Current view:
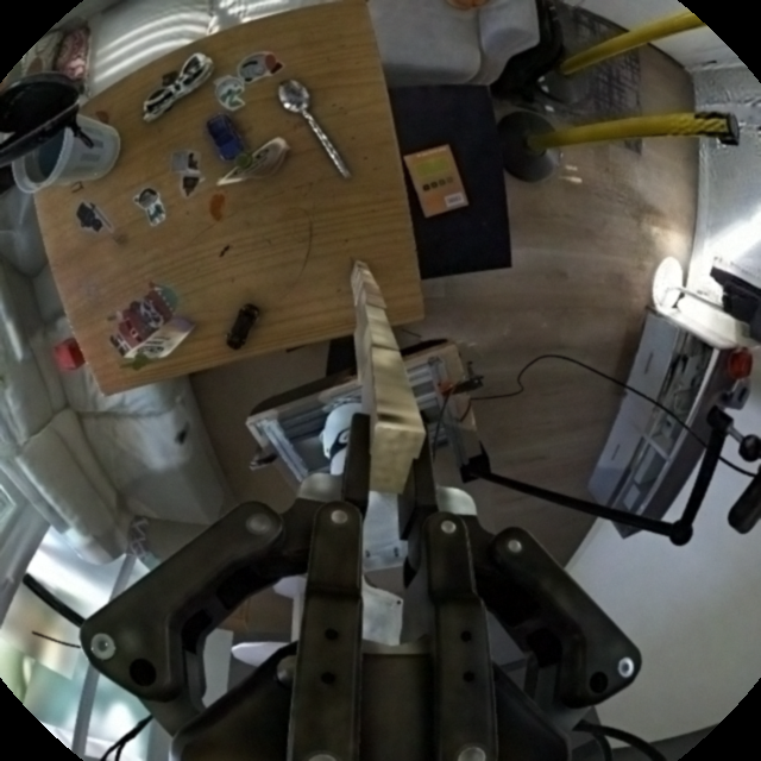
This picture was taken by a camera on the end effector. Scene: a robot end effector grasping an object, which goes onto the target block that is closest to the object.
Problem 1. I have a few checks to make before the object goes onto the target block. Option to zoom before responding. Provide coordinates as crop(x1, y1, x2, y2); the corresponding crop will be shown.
crop(260, 290, 520, 550)
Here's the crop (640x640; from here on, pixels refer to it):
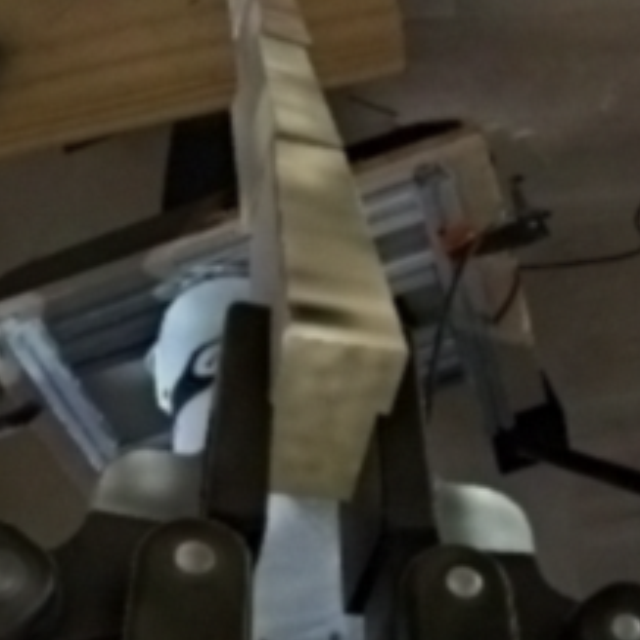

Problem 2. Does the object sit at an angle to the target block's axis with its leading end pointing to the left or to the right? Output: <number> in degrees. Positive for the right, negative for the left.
2

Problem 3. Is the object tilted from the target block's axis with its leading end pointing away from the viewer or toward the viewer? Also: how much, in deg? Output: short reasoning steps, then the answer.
If it were straight, the object would be seen about 28° from end-on
It's seen about 23° from end-on
Its tail end leans 28 - 23 = 5° toward the viewer, so its leading end points away from the viewer
Final answer: 5 degrees away

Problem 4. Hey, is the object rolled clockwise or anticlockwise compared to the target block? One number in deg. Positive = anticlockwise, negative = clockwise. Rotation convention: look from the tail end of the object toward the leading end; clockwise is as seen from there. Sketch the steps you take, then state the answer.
Across its leading end, its midline runs from [259, 195] to [331, 207]
Matched to the target block, that would run from [260, 191] to [330, 210]
So it's rolled about 6° anticlockwise
Final answer: 6

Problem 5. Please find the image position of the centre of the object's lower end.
[295, 201]

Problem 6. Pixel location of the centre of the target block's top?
[292, 190]

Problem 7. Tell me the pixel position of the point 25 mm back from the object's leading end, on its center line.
[303, 254]

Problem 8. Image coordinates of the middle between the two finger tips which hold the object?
[310, 362]

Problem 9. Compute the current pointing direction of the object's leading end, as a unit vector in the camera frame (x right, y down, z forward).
[-0.05, -0.40, 0.91]

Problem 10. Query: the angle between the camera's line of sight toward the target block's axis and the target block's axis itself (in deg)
27

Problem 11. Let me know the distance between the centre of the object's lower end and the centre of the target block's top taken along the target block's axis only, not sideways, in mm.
4.6

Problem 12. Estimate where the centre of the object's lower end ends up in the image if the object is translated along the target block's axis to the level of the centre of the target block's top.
[293, 191]
